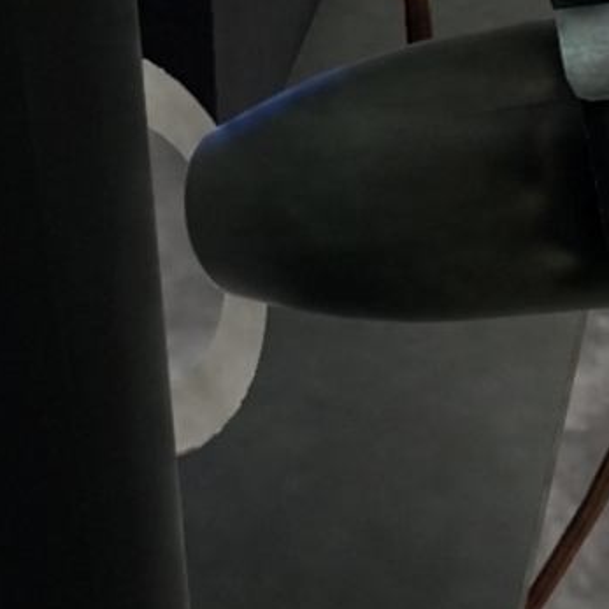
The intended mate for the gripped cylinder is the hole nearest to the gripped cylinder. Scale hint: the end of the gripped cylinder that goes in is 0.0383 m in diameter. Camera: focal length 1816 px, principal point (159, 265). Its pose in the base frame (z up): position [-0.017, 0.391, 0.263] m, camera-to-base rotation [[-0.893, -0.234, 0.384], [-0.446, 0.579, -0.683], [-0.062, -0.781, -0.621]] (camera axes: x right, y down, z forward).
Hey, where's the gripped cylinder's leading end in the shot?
(224, 213)
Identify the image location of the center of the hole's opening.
(139, 249)
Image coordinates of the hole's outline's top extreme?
(105, 118)
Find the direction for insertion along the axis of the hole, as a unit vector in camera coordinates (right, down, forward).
[-0.75, 0.18, 0.64]
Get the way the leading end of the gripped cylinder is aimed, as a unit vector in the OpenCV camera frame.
[-0.81, 0.11, 0.57]
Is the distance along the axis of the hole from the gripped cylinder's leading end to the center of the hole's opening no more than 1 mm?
No
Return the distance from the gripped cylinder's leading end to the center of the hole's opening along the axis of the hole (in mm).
17.1 mm
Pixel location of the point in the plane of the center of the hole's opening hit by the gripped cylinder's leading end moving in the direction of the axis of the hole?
(139, 235)
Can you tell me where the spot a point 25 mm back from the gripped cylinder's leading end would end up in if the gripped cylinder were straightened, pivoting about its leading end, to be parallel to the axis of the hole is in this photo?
(362, 178)
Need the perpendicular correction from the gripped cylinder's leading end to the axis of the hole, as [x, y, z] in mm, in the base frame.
[-0.7, 1.8, -1.3]
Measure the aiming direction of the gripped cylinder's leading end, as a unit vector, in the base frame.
[0.92, 0.03, -0.39]
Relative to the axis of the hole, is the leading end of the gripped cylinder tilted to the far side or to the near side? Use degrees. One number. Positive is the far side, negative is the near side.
-5
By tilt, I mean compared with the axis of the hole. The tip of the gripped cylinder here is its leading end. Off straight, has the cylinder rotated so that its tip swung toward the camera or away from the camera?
Toward the camera
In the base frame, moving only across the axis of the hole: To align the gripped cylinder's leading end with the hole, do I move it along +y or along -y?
+y
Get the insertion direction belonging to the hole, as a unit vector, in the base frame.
[0.87, 0.00, -0.49]
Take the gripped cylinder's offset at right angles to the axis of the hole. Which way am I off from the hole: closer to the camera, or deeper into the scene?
Deeper into the scene.
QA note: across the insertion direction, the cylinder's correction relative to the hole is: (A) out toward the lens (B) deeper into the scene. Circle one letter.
A
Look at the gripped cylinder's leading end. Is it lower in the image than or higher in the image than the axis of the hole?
Higher
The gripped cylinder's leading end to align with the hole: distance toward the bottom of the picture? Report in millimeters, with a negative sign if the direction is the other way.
2.1
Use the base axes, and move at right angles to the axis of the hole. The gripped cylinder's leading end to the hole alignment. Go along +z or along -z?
-z
